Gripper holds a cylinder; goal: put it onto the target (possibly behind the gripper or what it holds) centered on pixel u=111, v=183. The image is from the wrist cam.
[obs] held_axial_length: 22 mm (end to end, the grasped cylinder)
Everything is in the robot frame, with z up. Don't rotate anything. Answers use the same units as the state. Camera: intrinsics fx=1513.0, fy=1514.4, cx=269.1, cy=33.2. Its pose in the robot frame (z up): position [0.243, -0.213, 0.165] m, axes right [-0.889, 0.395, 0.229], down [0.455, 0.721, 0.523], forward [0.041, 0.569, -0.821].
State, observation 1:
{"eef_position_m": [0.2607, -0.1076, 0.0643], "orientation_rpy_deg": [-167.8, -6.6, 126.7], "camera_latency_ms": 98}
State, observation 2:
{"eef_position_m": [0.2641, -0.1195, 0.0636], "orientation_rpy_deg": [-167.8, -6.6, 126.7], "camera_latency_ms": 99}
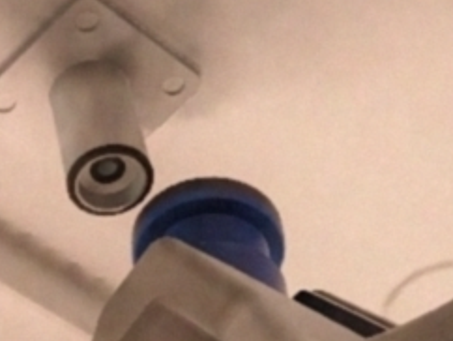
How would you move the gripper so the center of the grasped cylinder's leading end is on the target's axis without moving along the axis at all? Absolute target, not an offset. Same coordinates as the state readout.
[0.2697, -0.1281, 0.0636]
